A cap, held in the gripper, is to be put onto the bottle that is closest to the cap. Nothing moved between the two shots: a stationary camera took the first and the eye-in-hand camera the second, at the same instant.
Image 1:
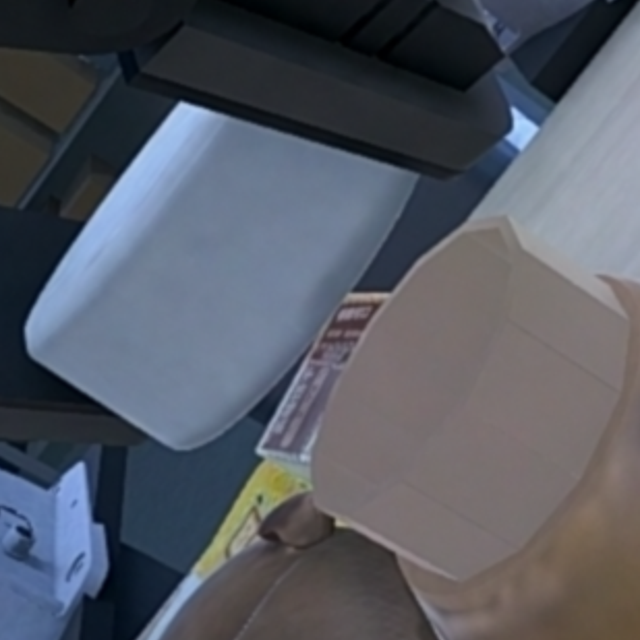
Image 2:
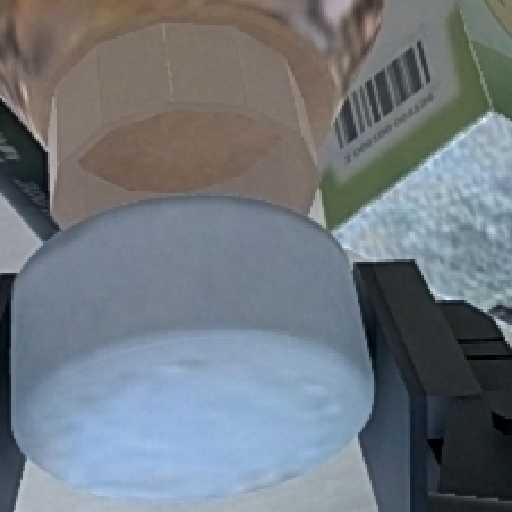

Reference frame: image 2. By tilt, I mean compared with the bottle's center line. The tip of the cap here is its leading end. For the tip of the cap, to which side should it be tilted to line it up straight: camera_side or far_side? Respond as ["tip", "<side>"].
["tip", "far_side"]
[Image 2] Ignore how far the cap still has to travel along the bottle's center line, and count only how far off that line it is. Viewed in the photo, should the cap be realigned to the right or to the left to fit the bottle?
Right
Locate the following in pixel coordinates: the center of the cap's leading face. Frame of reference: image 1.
(303, 274)
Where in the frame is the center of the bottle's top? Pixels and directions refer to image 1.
(409, 358)
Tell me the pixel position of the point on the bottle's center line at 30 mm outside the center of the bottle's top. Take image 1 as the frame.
(142, 192)
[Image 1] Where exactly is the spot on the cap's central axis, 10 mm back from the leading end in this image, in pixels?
(215, 210)
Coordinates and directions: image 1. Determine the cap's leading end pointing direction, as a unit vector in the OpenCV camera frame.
[0.75, 0.59, 0.29]
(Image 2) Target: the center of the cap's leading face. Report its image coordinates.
(181, 290)
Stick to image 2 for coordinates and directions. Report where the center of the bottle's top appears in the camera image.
(186, 197)
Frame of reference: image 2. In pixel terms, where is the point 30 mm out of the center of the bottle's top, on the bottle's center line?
(211, 414)
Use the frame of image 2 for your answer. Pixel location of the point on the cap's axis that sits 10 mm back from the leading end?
(189, 370)
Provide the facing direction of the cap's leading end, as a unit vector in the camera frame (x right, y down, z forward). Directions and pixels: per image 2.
[-0.07, -0.73, 0.68]
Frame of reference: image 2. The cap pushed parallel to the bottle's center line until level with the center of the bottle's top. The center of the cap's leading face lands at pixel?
(171, 198)
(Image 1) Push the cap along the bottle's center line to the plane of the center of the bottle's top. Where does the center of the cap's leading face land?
(421, 348)
